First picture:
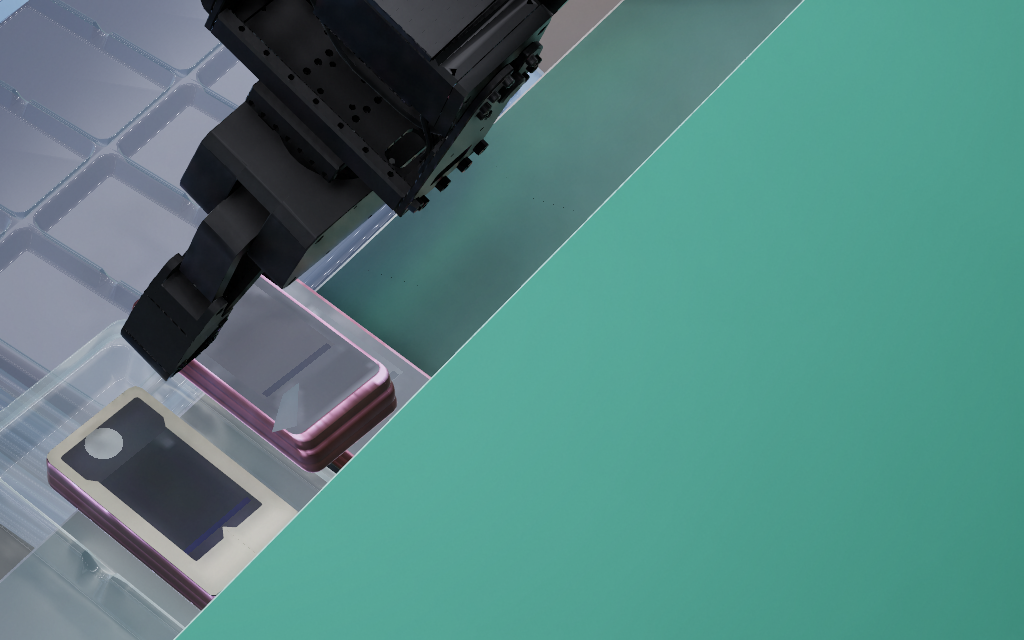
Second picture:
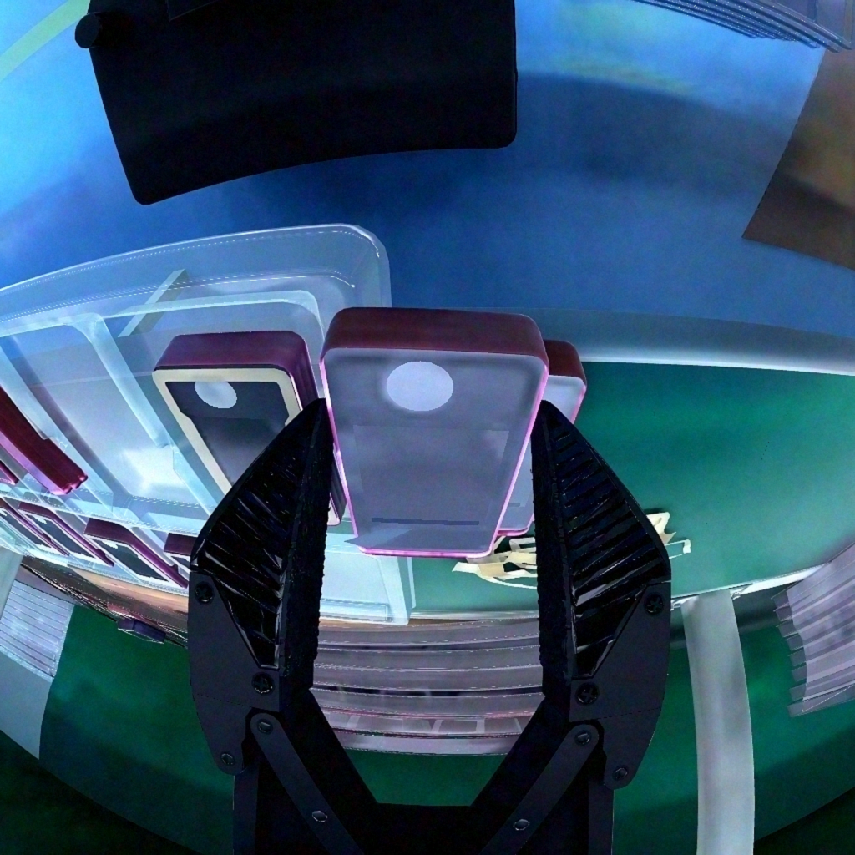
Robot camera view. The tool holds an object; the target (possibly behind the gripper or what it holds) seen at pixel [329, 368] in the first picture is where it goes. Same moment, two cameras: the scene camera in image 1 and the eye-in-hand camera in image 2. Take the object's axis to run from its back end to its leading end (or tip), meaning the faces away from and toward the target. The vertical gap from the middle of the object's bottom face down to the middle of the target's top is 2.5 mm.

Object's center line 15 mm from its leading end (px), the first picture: (263, 345)
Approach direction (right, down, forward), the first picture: [-0.08, 0.62, 0.78]
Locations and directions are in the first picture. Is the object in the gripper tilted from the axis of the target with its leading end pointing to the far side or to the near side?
Near side
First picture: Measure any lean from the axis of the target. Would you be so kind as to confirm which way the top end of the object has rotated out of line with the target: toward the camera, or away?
Away
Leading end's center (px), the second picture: (428, 449)
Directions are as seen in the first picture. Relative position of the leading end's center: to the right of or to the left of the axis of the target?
Left
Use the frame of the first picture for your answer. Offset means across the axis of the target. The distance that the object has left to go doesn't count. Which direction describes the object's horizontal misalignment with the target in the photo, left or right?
Left
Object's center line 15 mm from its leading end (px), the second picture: (427, 487)
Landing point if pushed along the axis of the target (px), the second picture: (429, 443)
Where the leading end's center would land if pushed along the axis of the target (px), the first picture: (264, 373)
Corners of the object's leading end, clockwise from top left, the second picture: (329, 305), (541, 313), (485, 530), (364, 525)
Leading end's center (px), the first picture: (264, 369)
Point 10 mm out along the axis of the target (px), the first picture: (330, 353)
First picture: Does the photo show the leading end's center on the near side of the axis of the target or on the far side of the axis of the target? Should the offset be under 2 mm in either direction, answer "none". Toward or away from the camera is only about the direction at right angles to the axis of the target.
Near side
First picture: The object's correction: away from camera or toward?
Away from the camera.
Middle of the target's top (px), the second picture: (484, 475)
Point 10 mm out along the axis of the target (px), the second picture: (485, 498)
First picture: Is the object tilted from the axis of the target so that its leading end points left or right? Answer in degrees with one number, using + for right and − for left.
1
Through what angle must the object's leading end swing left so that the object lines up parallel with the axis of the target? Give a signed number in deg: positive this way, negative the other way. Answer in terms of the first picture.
1
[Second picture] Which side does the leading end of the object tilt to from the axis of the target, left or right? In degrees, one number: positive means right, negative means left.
-1
